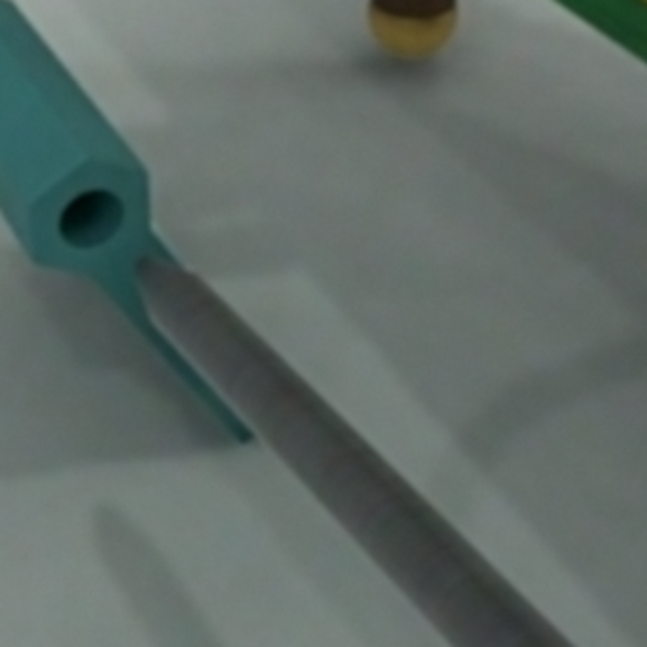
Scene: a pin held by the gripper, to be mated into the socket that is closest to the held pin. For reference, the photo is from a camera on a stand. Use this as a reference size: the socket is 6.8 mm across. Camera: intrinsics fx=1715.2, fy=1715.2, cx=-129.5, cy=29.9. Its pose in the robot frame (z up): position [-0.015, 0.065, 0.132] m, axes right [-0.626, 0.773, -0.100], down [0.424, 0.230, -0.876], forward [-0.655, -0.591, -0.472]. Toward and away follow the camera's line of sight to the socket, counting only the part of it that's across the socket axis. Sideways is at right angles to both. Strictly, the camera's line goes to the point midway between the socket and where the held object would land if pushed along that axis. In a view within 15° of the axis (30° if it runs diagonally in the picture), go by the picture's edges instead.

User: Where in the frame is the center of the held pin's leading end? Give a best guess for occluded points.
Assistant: (143, 265)
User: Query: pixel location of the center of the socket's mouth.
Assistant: (91, 219)
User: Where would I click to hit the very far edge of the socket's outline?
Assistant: (107, 241)
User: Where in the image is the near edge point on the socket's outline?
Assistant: (75, 196)
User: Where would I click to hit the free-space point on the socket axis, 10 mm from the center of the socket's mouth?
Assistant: (131, 276)
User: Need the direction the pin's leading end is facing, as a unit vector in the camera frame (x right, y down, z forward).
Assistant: [-0.30, -0.33, 0.90]
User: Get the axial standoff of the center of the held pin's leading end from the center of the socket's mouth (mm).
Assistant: 7.2 mm
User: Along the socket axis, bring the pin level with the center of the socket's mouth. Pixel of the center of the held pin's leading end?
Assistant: (114, 224)
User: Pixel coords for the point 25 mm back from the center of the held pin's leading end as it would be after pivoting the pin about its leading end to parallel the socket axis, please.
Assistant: (265, 433)
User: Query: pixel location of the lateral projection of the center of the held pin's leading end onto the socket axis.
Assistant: (120, 259)
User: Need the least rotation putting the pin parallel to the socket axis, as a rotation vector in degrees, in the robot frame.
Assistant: [-5, 3, -3]
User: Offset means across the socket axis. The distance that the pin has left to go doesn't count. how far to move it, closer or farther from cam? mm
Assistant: closer, 2.2 mm
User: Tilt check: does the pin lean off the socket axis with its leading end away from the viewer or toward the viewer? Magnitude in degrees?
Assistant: away, 4°
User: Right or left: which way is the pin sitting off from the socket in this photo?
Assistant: right
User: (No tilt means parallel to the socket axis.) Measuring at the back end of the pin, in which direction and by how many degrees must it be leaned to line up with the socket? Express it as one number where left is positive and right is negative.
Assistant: +5°
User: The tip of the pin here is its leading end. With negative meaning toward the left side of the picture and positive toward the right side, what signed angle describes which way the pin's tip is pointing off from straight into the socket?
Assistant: -5°
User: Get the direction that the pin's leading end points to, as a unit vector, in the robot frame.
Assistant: [-0.54, -0.83, -0.10]
